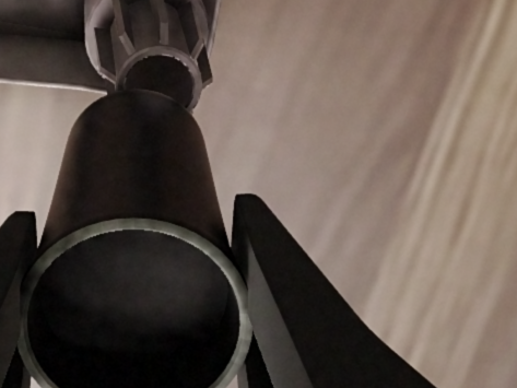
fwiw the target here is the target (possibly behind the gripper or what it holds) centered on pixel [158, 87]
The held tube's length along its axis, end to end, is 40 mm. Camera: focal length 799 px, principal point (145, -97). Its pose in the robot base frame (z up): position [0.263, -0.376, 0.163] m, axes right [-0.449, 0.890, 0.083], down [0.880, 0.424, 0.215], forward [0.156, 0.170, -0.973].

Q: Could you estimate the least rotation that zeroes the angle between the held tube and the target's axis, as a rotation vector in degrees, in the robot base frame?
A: [-4, -2, 0]
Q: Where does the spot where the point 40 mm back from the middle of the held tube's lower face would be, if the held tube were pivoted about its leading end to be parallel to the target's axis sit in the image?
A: (160, 327)
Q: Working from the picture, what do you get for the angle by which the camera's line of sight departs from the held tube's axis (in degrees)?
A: 29 degrees
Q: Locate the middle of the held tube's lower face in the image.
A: (135, 149)
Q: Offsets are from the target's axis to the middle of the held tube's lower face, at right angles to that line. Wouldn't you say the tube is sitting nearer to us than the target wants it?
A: No
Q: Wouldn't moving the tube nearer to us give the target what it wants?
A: Yes
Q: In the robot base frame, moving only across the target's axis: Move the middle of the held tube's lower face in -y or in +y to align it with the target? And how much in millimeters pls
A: -y, 1.1 mm
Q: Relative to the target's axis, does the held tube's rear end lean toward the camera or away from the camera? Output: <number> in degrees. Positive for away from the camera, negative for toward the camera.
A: -1
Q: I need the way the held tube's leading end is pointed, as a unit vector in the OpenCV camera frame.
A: [0.00, -0.21, 0.98]
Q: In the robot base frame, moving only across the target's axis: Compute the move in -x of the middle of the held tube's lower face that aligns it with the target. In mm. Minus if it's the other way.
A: +10.7
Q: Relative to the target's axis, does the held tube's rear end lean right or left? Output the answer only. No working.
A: Left
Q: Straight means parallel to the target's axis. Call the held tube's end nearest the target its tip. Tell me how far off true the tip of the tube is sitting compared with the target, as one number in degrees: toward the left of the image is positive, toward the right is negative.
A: -4°
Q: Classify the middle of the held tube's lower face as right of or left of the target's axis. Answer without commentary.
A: Left
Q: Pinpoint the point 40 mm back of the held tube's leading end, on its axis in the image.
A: (133, 326)
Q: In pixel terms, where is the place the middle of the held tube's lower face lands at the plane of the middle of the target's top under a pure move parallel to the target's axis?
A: (135, 144)
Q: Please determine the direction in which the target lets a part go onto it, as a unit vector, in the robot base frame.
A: [0.00, 0.00, -1.00]
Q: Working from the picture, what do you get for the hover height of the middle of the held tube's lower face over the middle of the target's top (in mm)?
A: 1.4 mm
